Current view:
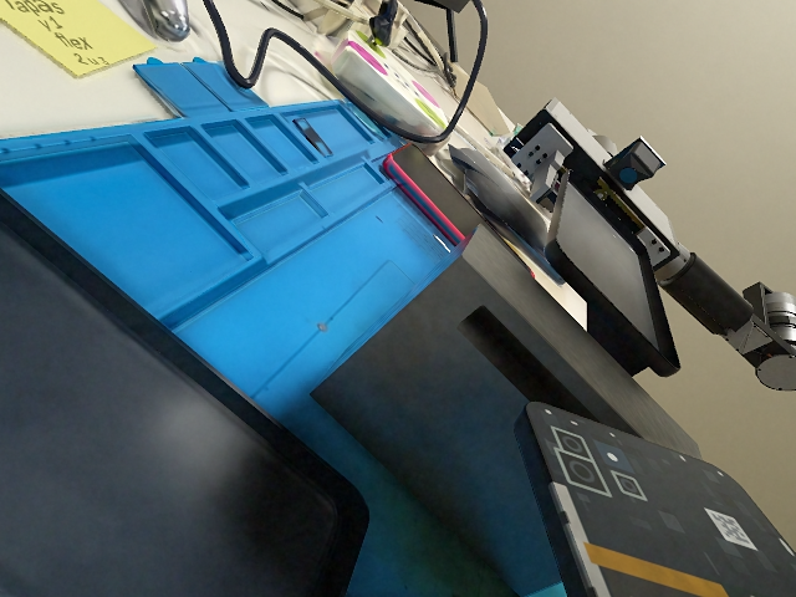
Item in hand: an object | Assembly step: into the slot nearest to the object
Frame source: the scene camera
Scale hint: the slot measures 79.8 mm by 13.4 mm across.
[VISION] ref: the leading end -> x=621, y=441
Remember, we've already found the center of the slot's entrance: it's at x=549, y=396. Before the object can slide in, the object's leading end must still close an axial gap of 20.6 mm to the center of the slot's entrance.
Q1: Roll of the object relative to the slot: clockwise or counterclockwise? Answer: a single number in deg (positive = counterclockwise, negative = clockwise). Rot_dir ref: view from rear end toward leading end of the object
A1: 18.5
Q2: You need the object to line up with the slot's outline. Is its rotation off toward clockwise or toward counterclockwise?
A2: It's off toward counterclockwise.
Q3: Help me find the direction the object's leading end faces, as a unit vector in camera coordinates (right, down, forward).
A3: [-0.01, -0.43, 0.90]
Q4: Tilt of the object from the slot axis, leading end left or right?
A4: Left
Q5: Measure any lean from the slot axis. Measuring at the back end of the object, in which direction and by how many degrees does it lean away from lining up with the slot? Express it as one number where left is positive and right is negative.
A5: -17.6°
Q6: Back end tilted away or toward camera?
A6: away
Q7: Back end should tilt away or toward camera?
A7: toward
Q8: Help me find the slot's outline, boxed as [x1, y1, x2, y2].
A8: [454, 303, 644, 483]
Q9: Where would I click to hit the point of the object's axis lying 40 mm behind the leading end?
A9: x=691, y=561
